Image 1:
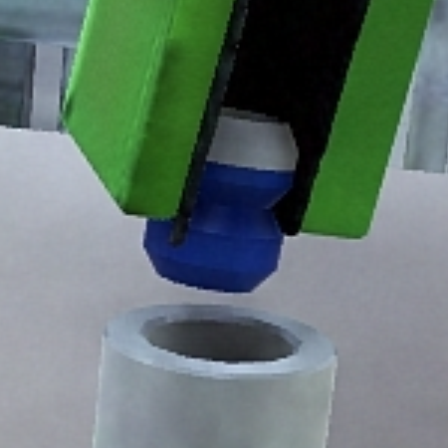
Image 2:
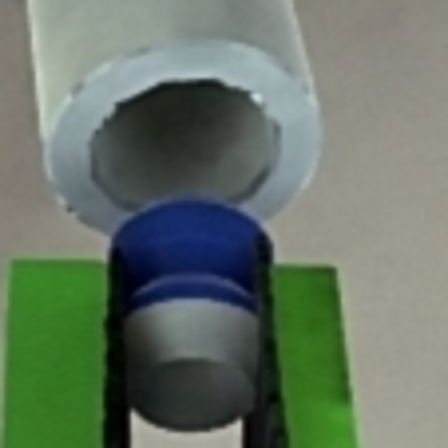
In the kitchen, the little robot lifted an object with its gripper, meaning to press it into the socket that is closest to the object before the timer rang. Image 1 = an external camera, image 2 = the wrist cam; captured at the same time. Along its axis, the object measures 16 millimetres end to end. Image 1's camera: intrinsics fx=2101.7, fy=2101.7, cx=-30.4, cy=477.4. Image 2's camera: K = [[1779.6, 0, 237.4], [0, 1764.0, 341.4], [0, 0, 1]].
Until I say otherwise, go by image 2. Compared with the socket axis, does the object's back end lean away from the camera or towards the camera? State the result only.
away

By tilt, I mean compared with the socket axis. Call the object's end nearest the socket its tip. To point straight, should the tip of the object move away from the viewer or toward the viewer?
away

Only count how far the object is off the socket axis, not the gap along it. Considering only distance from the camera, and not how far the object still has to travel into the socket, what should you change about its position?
Move it closer to the camera

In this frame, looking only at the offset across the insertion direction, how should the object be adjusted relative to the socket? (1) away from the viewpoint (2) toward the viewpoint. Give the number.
2

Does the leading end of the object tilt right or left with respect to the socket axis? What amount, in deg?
right, 7°

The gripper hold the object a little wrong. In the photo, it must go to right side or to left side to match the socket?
Right side

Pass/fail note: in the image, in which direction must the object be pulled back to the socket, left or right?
Right
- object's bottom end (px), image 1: (204, 280)
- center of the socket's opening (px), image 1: (219, 337)
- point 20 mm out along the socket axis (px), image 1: (242, 126)
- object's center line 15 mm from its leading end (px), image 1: (235, 124)
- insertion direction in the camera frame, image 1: [-0.06, 0.93, 0.37]
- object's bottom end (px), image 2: (191, 234)
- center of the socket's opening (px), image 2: (186, 152)
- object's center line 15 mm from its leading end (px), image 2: (191, 385)
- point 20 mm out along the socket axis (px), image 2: (220, 341)
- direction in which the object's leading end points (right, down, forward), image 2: [-0.02, -0.79, 0.62]
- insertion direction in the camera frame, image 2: [-0.14, -0.74, 0.65]
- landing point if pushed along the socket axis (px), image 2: (185, 200)
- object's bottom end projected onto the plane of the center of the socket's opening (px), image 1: (200, 320)

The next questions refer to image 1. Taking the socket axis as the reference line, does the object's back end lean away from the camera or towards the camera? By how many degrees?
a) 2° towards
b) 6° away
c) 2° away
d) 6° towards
b

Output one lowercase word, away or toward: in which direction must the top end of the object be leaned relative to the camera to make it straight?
toward

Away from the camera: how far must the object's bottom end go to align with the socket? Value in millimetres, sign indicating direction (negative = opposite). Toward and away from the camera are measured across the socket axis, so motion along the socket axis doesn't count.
-5

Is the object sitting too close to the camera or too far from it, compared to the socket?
Too far

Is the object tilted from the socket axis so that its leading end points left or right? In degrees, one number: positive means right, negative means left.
-5

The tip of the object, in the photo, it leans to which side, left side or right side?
left
